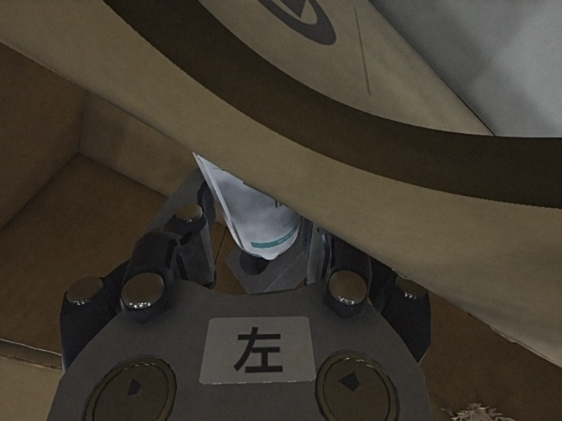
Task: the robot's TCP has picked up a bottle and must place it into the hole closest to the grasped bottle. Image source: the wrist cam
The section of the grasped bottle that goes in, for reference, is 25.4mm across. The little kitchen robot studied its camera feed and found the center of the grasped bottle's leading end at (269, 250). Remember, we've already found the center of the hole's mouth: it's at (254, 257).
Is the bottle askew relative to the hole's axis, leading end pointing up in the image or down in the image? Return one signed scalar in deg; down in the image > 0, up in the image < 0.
13

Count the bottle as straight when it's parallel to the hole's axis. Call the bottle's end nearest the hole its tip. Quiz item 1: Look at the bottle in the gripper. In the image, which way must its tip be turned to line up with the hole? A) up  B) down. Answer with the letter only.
A

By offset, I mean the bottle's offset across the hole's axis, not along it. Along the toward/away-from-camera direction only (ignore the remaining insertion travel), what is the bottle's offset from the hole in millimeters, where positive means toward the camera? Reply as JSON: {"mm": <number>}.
{"mm": 13}

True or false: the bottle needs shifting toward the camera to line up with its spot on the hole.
False

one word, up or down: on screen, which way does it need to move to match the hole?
down

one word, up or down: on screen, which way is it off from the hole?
up

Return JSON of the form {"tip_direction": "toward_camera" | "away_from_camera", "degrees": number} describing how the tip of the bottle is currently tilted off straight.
{"tip_direction": "away_from_camera", "degrees": 19}

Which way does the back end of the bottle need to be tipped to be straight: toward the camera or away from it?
The back end needs to be tipped away from the camera.

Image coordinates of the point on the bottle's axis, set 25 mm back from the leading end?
(267, 239)

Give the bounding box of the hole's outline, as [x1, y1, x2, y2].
[239, 240, 270, 275]

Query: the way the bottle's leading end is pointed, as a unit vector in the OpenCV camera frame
[0.01, 0.43, 0.90]

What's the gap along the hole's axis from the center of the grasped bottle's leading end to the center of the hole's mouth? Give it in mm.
6 mm

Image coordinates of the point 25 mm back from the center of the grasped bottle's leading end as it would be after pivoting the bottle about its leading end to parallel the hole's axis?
(253, 242)
